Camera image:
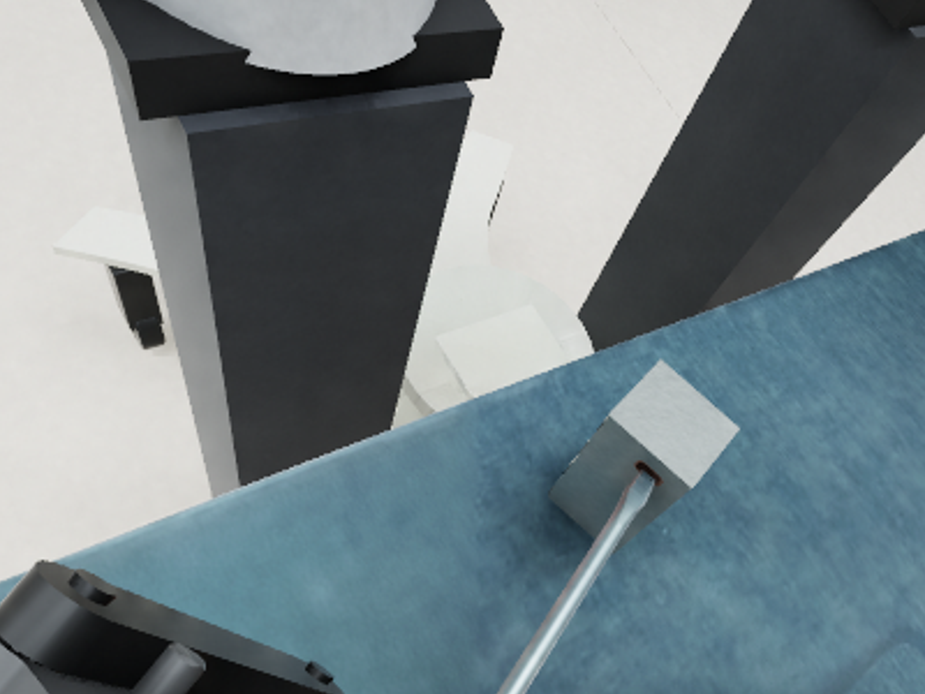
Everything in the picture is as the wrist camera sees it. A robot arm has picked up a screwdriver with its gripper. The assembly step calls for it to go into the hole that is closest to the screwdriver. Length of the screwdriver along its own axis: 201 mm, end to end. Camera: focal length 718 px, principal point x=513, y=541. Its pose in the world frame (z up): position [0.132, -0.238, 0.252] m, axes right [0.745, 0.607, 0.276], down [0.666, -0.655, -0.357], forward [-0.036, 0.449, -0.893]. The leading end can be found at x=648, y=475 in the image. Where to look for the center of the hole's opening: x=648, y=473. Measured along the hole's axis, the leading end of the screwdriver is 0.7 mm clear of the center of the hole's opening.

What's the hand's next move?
Swing the screwdriver's back end 6° left and 8° farther from the camera, pivoting on its leading end. Then guide it straight in.
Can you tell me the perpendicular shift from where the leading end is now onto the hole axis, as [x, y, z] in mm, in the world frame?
[-0.4, 0.0, 0.1]
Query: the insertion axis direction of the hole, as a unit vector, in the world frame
[0.00, 1.00, 0.00]
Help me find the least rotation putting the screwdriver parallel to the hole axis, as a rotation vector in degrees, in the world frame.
[8, 0, -6]
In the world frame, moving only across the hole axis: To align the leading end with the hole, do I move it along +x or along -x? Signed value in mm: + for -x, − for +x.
0.4
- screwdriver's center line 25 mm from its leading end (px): x=617, y=525
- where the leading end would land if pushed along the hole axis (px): x=649, y=474
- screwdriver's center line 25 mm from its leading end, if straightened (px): x=606, y=524
